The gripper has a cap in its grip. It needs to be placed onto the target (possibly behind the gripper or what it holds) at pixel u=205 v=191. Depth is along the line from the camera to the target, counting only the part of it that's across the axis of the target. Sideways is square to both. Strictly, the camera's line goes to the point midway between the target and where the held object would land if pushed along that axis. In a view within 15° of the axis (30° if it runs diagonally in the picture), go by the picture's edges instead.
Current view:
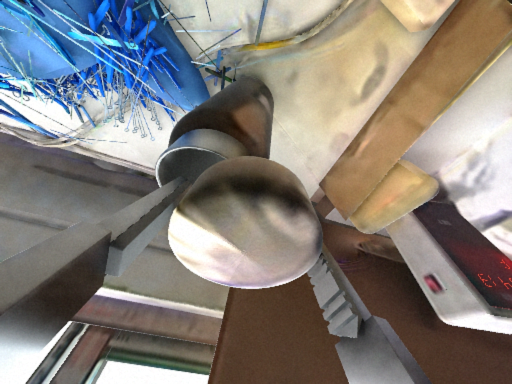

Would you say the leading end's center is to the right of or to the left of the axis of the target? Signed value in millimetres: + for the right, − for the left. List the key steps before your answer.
Leading end at (249, 212), target at (205, 191)
Gap along the axis ≈ 7.3 mm
Pushed straight on, it lands at (251, 203)
Its miss has a component of 47.4 px to the right
Scale that way ≈ 1.65 px/mm
Offset = 47.4 / 1.65 = 28.7 mm
Final answer: 28.7
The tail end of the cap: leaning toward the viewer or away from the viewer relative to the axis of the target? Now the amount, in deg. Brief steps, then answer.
If it were straight, the cap would be seen about 51° from end-on
It's seen about 41° from end-on
Its tail end leans 51 - 41 = 10° toward the viewer, so its leading end points away from the viewer
Final answer: Toward, 10°
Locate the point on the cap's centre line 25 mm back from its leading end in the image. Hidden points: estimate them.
(245, 248)
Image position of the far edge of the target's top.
(200, 218)
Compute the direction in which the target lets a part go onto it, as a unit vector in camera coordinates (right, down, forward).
[0.11, -0.67, 0.73]
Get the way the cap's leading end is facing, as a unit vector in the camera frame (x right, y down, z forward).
[0.04, -0.54, 0.84]
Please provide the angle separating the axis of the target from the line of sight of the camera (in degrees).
48°
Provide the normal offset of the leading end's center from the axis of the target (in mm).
28.9 mm
